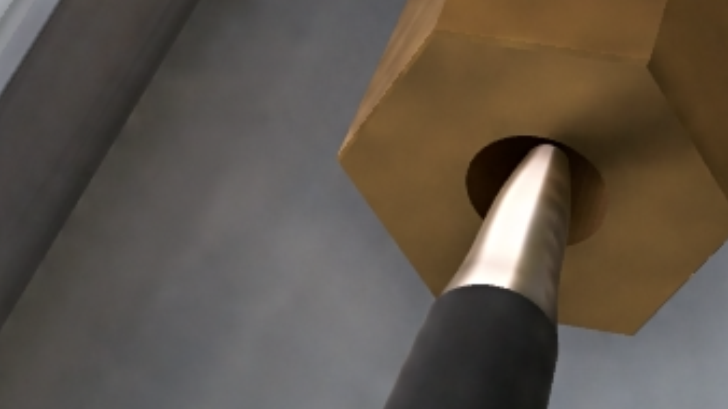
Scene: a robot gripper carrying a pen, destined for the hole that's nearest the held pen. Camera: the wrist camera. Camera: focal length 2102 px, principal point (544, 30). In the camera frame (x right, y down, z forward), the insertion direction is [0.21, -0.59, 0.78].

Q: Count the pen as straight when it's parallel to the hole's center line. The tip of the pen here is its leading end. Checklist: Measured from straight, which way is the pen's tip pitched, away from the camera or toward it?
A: The tip is pitched 6.7° away from the camera.
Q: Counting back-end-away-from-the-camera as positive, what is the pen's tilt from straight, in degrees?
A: -6.7 degrees
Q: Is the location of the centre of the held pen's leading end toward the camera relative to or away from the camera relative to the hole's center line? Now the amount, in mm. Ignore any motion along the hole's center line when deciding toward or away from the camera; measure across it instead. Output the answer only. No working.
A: toward, 5 mm
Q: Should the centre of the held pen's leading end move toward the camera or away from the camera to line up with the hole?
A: away
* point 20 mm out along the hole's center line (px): (481, 361)
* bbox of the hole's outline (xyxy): [465, 135, 609, 247]
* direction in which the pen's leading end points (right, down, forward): [0.18, -0.50, 0.85]
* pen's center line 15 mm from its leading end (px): (513, 269)
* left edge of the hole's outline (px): (467, 169)
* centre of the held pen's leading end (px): (548, 160)
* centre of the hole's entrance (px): (537, 192)
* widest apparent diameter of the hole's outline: 147 px
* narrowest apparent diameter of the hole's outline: 107 px
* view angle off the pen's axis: 35.3°
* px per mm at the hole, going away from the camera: 8.7
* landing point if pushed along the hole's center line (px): (551, 151)
